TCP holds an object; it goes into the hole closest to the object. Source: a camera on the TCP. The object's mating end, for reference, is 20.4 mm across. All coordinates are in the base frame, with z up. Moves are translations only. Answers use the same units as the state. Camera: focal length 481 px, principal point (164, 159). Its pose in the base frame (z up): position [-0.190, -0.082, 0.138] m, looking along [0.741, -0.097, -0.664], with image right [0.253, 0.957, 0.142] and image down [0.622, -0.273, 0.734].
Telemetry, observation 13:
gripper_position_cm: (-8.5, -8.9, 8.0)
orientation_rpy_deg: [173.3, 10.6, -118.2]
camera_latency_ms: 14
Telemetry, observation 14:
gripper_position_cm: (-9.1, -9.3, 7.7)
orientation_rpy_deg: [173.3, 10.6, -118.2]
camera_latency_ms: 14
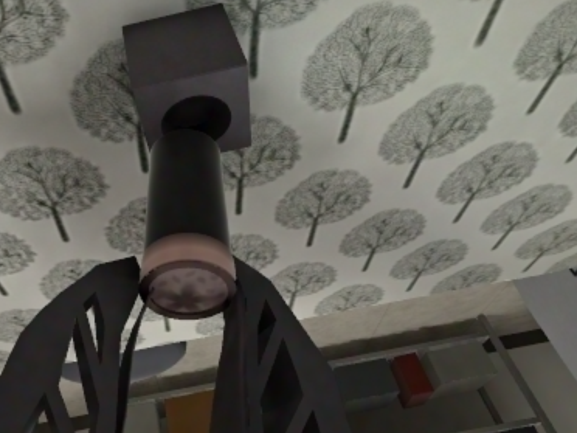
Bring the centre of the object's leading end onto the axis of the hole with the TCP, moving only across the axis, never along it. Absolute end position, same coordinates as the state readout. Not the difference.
(-9.0, -8.7, 7.7)
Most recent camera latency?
14 ms
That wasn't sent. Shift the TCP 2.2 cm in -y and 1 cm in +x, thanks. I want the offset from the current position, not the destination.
(1.0, -2.2, 0.0)
